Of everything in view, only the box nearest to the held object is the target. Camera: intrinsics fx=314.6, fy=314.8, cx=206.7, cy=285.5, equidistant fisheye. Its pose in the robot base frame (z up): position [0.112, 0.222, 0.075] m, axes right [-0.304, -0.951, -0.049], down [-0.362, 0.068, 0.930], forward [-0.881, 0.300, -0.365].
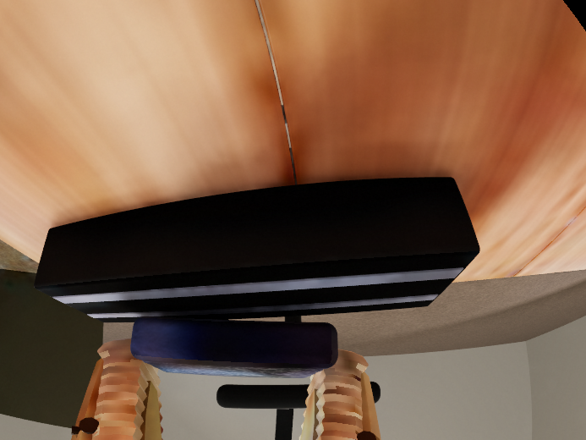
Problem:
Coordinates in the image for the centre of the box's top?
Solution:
[241, 301]
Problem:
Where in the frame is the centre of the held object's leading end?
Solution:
[235, 333]
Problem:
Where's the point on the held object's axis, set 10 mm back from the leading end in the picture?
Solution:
[234, 355]
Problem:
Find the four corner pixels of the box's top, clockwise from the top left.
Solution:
[31, 289], [483, 253], [428, 308], [103, 324]
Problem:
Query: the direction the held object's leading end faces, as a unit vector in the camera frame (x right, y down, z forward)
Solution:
[0.07, -0.93, 0.35]
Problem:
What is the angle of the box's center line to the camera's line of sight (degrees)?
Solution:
71
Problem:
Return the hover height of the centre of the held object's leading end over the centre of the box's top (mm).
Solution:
6.1
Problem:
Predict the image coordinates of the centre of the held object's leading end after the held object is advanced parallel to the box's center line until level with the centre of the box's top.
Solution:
[236, 320]
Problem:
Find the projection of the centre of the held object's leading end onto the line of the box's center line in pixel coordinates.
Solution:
[241, 316]
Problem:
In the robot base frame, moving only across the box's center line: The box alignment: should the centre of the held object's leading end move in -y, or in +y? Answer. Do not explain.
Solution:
-y
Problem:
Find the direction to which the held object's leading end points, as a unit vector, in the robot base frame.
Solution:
[0.00, -0.02, -1.00]
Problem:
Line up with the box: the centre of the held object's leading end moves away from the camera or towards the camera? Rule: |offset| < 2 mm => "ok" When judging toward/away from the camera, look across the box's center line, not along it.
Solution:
towards
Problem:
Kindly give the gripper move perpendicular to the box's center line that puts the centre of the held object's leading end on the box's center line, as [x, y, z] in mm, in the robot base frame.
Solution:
[26.6, -8.1, 0.0]
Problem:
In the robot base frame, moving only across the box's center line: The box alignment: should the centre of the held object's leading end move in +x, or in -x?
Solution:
+x
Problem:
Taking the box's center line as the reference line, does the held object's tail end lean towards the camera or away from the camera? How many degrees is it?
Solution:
1° away
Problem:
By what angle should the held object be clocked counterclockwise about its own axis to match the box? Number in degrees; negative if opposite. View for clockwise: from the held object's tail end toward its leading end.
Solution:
12
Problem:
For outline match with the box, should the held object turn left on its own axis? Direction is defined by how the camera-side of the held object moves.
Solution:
yes
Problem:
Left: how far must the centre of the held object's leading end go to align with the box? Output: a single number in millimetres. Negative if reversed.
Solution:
-2.1
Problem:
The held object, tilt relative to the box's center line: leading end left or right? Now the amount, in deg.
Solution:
1° right
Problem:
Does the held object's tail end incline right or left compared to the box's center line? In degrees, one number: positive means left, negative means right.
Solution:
1
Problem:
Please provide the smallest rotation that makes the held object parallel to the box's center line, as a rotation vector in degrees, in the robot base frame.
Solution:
[1, 0, 0]
